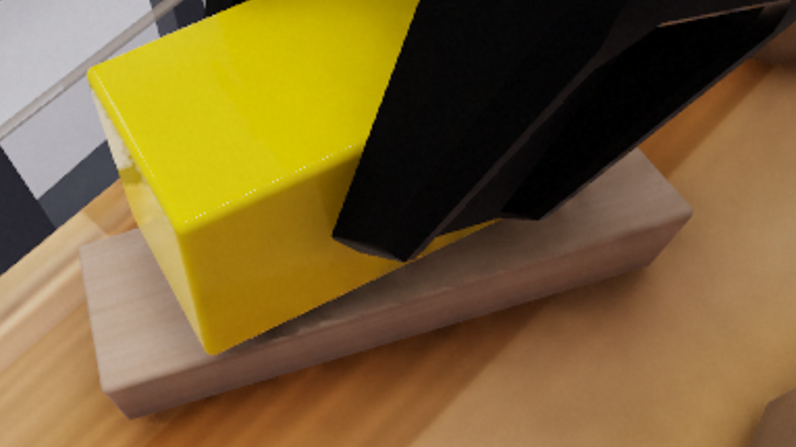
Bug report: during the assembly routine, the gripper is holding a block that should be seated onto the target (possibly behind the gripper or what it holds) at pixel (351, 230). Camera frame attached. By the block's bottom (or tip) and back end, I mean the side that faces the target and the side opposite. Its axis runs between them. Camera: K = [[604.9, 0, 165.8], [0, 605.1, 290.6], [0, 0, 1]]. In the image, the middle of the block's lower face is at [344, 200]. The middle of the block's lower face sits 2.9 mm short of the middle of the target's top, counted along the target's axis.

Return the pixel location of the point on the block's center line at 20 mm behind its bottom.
[357, 101]

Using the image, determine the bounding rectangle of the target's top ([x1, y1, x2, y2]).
[74, 78, 703, 395]

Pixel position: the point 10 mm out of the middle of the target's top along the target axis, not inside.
[353, 191]

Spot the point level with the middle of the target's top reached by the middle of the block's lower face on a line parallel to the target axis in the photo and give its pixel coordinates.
[344, 211]

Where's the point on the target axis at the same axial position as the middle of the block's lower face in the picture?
[351, 219]

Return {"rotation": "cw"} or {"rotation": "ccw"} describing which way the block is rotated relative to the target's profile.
{"rotation": "ccw"}

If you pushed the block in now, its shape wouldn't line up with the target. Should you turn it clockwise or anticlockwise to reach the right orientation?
Turn it clockwise.

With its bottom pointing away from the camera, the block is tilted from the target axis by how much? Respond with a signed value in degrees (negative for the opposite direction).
-3

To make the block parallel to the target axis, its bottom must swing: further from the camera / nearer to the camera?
further

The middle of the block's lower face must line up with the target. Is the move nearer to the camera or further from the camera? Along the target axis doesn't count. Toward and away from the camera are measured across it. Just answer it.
nearer

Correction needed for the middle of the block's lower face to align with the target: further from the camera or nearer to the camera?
nearer

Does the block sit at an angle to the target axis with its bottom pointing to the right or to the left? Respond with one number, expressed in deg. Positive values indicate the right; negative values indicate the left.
-3

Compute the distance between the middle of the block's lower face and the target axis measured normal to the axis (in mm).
3.8
